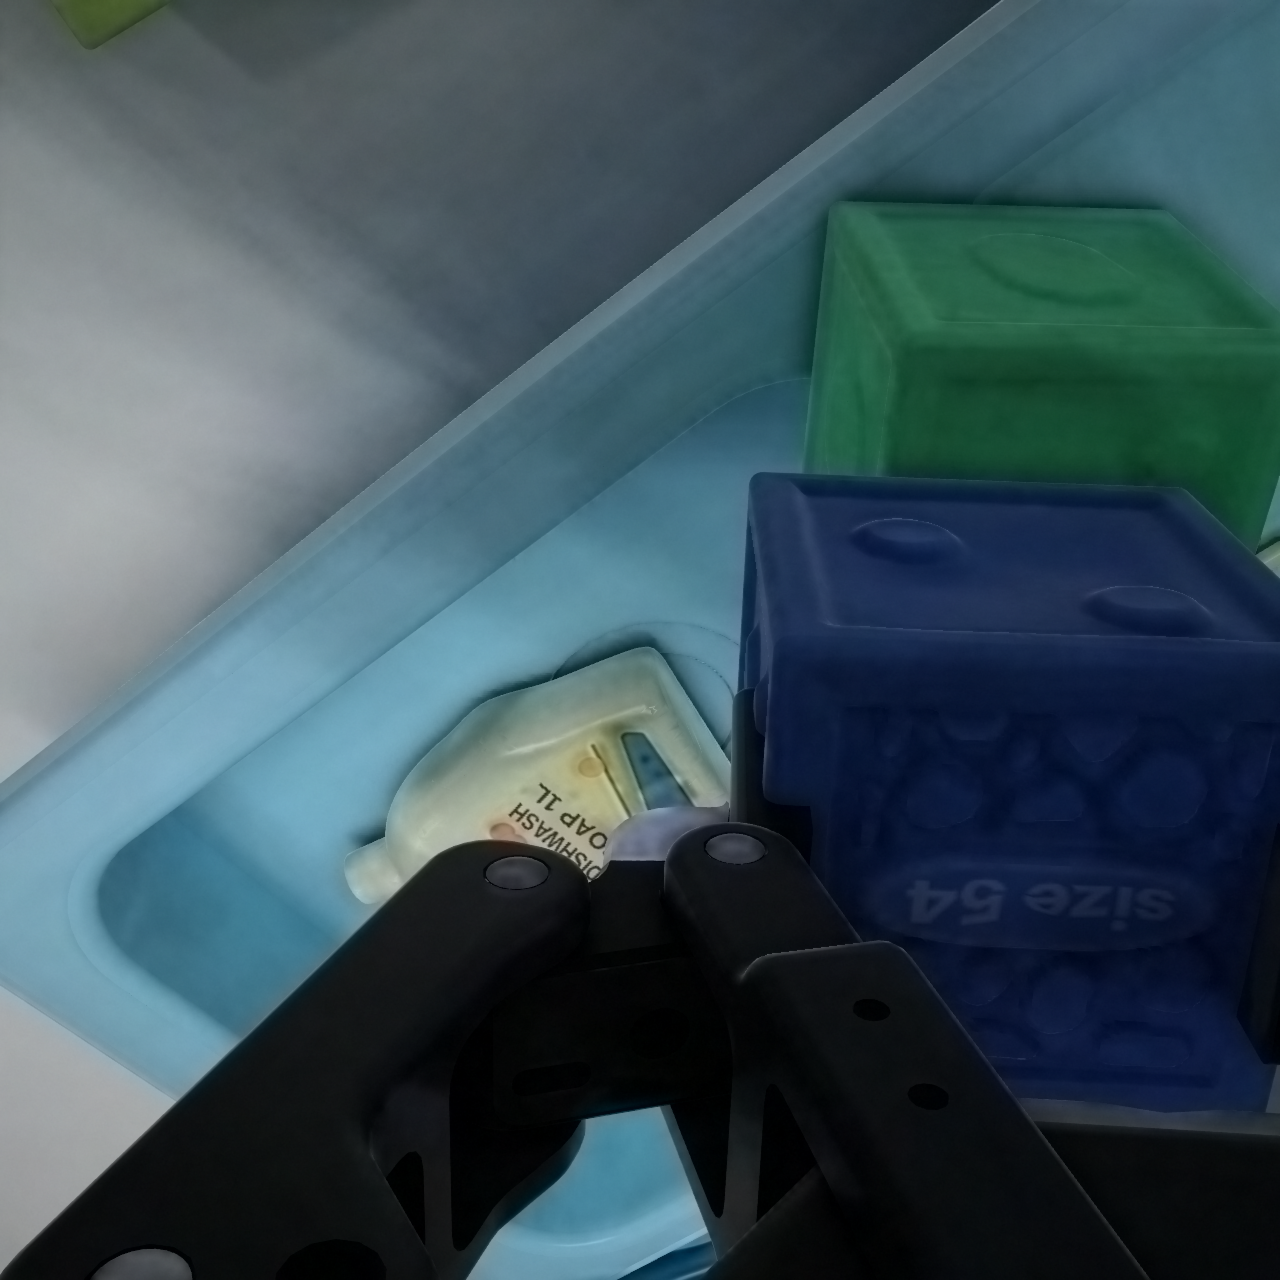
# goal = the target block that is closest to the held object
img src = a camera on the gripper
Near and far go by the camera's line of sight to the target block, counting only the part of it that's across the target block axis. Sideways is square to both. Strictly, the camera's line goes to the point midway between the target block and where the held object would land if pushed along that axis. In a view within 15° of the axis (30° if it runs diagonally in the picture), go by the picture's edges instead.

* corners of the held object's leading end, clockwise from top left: [749, 468], [1189, 483], [1119, 859], [727, 843]
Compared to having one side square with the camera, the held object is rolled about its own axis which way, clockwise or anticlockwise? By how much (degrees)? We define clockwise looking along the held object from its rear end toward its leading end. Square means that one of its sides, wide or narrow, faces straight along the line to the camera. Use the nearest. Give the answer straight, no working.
clockwise, 23.9°
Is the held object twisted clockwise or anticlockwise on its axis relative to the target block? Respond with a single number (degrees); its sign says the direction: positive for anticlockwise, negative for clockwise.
0.8
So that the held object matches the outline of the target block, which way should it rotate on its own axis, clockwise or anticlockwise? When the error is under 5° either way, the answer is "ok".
ok
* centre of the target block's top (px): [1074, 529]
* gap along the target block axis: 16.4 mm
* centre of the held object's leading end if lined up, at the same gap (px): [1115, 592]
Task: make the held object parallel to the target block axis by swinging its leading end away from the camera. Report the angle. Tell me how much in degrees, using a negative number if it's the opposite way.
-11.4
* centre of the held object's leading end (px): [944, 674]
